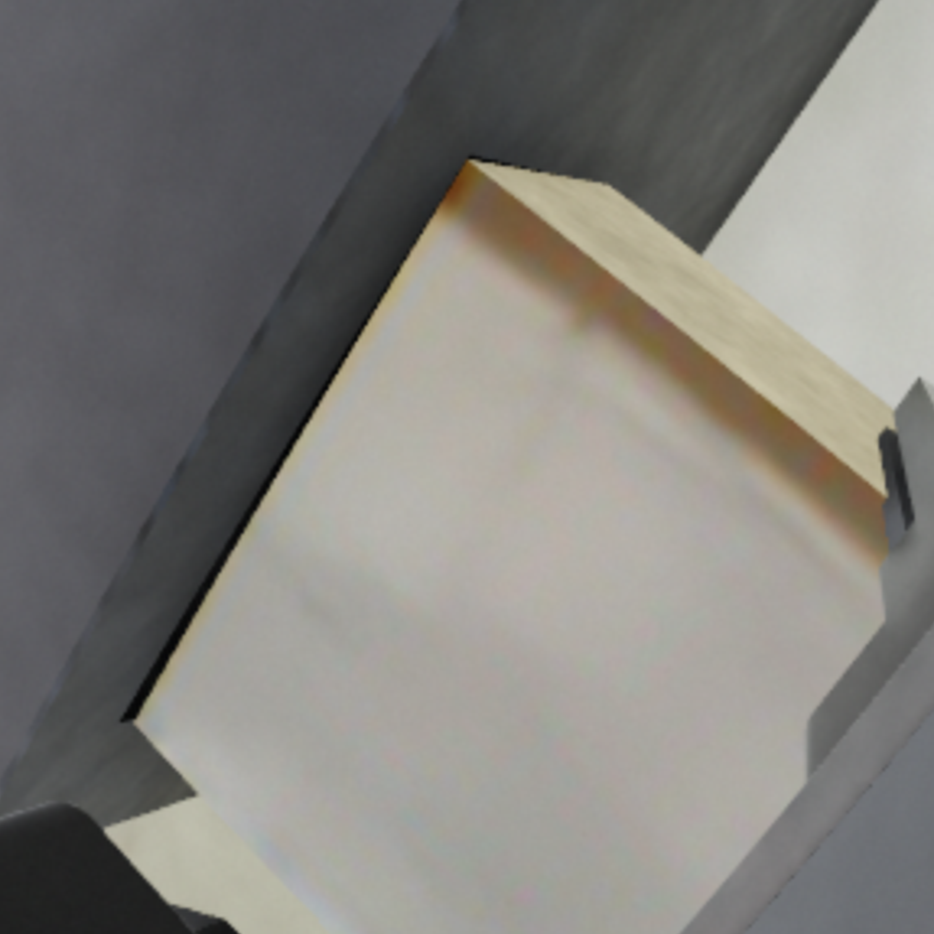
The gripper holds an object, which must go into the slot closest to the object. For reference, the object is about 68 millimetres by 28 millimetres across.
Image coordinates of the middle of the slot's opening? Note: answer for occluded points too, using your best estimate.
(359,454)
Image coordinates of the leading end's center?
(366,455)
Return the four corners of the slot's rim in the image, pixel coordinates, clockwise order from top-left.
(469,154), (606,186), (280,678), (118,723)
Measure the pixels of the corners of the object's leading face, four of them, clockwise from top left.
(467,159), (608,184), (294,676), (133,723)
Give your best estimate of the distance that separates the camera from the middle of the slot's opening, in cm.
16.7 cm
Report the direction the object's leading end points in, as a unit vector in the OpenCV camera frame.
[-0.71, -0.62, 0.33]
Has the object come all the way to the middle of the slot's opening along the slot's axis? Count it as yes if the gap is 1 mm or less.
yes
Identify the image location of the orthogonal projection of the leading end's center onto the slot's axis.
(365,460)
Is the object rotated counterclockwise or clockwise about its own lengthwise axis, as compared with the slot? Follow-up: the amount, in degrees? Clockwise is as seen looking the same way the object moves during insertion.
counterclockwise, 2°
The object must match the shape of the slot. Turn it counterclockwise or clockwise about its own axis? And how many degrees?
clockwise, 2°
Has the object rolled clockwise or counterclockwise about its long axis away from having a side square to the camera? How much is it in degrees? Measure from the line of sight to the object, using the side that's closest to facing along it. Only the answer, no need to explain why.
counterclockwise, 25°
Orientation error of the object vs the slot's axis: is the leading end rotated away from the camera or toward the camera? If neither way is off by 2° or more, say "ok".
ok
